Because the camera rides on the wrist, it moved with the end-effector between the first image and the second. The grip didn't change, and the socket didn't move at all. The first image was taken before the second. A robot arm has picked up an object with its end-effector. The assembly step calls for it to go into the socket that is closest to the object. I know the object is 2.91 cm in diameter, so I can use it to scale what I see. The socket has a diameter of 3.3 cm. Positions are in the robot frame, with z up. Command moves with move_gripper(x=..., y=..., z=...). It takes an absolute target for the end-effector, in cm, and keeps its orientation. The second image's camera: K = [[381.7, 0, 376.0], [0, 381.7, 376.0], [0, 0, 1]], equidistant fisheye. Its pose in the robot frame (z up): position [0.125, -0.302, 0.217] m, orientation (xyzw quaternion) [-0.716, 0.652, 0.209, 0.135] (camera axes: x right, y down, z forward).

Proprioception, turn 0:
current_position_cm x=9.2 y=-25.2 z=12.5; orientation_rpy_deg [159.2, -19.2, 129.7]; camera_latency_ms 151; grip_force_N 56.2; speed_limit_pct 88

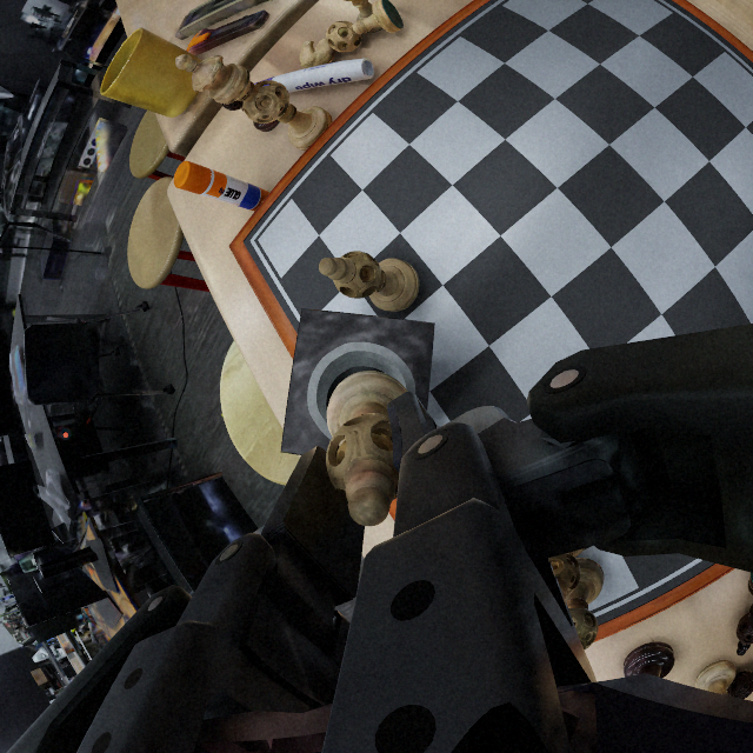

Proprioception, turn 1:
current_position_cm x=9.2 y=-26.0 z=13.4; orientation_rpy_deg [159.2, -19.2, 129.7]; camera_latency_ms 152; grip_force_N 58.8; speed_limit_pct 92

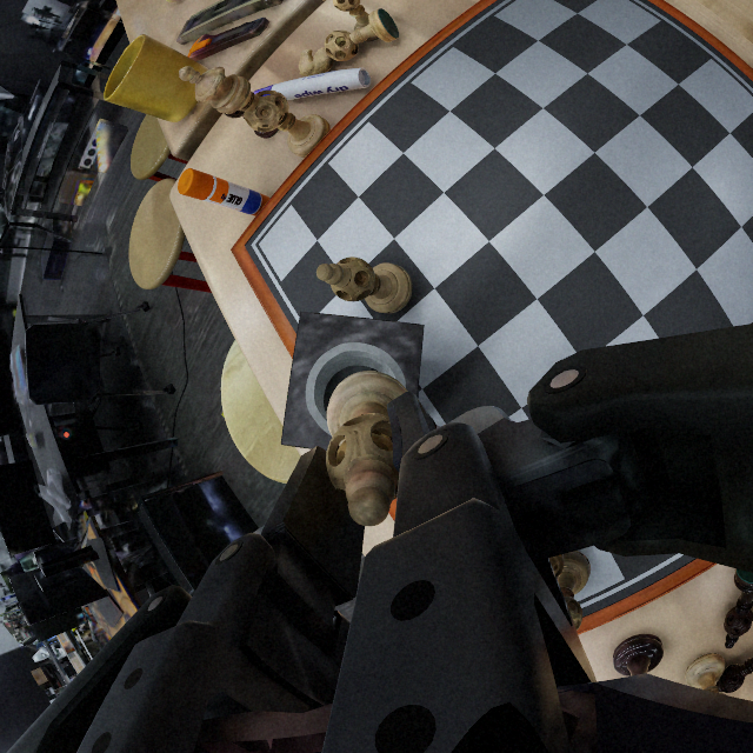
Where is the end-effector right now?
x=9.2 y=-26.0 z=13.4
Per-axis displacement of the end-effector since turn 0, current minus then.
x=0.0 y=-0.8 z=0.9
